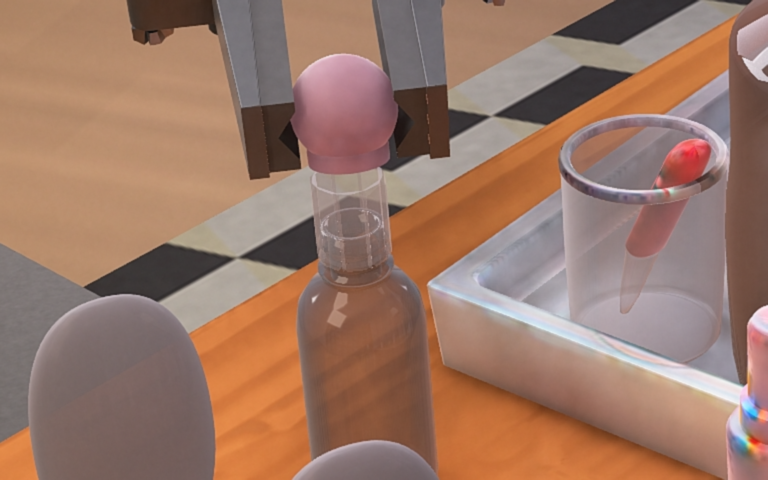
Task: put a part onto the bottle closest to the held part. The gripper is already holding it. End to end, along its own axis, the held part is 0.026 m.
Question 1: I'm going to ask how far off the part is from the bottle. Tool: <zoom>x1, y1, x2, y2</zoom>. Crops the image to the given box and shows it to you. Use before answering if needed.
<zoom>220, 0, 470, 250</zoom>
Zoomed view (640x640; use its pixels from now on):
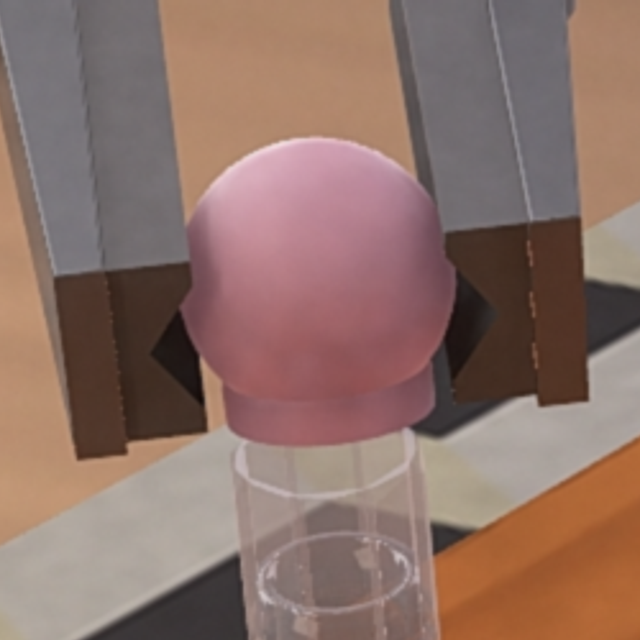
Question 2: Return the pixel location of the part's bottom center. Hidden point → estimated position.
(330, 413)
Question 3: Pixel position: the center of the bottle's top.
(326, 452)
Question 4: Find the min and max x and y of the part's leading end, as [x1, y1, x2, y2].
[226, 378, 435, 449]
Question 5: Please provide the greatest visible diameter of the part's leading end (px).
210 px
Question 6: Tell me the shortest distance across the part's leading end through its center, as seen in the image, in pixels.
68 px
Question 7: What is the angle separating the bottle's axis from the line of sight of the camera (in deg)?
61 degrees
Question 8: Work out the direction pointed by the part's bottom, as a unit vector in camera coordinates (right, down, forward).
[0.10, 0.93, 0.36]
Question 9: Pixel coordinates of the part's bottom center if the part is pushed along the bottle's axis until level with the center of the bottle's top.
(334, 451)
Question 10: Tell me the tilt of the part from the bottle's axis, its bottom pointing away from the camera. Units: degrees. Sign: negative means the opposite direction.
-10
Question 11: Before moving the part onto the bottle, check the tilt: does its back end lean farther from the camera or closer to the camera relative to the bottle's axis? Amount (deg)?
farther, 10 degrees
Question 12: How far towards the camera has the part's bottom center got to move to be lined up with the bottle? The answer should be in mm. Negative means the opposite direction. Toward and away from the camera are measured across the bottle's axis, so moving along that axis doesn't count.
0.1
